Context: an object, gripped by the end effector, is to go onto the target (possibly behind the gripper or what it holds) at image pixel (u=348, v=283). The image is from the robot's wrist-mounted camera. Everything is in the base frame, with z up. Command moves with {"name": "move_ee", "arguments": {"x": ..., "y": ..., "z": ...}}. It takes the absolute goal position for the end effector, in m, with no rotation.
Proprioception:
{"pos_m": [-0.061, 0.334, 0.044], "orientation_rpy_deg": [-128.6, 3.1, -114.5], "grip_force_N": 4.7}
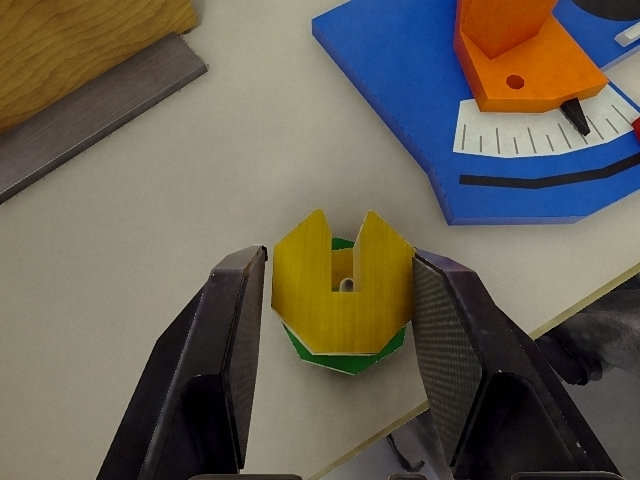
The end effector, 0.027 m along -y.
{"name": "move_ee", "arguments": {"x": -0.061, "y": 0.307, "z": 0.044}}
